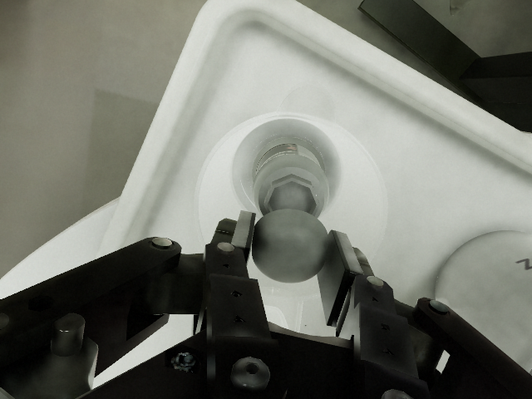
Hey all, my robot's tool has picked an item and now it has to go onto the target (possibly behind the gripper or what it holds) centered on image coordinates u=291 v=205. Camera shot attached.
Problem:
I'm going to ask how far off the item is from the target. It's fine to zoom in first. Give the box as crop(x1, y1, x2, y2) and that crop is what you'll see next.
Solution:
crop(220, 130, 370, 280)
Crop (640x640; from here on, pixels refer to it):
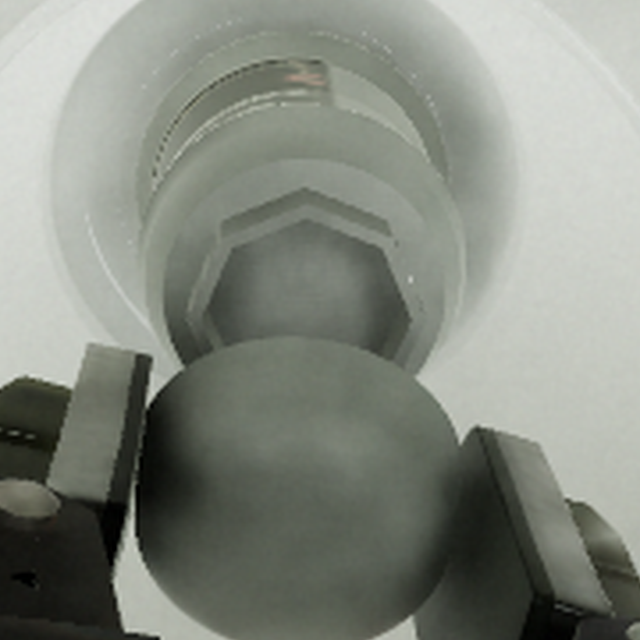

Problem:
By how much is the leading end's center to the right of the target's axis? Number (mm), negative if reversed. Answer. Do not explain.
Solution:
-2

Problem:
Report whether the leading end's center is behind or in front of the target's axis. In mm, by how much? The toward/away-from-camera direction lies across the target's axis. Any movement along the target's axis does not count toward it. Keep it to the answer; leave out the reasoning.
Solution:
Behind, 8 mm

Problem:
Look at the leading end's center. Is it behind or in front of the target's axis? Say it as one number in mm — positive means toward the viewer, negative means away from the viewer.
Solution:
-8

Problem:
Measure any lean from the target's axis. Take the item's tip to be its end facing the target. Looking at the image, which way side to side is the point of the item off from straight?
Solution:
Right

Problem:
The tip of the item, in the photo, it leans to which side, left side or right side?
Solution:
right

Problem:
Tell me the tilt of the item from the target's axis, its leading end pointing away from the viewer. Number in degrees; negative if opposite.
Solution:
-18
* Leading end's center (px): [296, 469]
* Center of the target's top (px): [305, 320]
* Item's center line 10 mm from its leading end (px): [291, 541]
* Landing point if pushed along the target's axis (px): [291, 394]
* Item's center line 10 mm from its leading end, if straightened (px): [299, 511]
